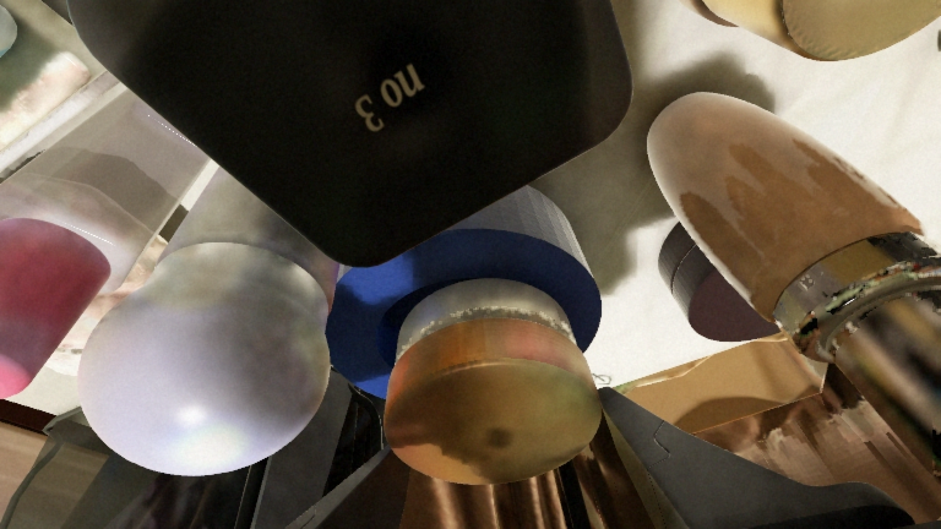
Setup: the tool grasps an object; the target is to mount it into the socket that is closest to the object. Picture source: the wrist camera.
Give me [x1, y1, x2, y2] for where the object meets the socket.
[310, 89, 750, 529]
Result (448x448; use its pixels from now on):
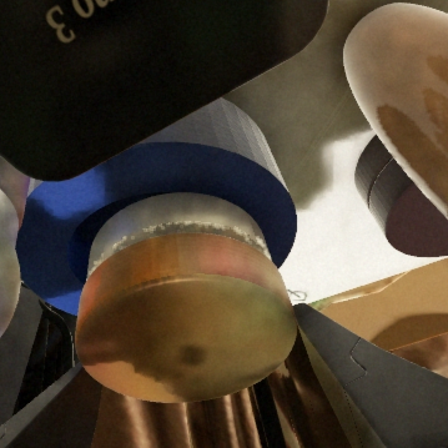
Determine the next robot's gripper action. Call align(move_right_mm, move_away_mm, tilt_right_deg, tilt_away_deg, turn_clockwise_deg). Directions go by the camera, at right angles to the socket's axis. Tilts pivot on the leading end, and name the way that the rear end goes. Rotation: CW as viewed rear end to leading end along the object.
align(-8.1, 4.2, 2, 7, 0)
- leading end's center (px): (178, 259)
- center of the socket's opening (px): (156, 254)
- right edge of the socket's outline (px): (243, 243)
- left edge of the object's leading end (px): (91, 268)
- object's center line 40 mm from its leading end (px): (188, 353)
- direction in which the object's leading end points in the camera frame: [-0.05, -0.59, 0.81]
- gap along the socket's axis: 6.8 mm
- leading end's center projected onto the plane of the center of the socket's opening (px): (175, 245)
